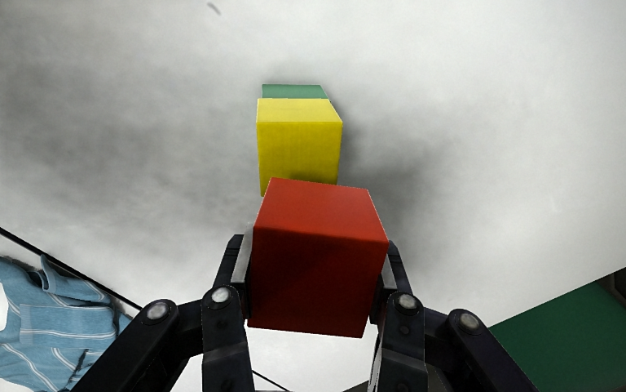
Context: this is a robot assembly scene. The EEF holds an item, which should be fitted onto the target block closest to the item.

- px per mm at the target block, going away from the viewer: 1.5
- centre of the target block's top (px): (299, 162)
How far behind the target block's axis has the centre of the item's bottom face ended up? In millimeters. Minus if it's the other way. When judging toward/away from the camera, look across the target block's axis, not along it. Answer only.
18.8
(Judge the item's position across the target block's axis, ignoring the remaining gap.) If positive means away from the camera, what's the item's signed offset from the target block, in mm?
+18.8 mm
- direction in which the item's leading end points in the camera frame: [0.00, -0.42, 0.91]
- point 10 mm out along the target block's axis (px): (301, 169)
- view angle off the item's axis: 30°
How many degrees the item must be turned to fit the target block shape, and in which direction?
6° counterclockwise
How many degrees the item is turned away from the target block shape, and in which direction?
6° clockwise
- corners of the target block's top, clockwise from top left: (255, 122), (344, 122), (336, 195), (260, 197)
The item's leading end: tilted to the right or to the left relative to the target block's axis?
right
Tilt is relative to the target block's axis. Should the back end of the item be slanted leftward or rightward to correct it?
It should be slanted rightward.
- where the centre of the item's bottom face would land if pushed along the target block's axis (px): (305, 187)
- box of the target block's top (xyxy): [255, 122, 344, 197]
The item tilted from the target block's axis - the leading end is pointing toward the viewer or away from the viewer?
away
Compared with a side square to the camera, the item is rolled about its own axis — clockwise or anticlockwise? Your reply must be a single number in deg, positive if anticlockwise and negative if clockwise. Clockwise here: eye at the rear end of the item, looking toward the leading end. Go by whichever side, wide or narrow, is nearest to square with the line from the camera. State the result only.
-8
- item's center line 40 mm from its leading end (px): (313, 273)
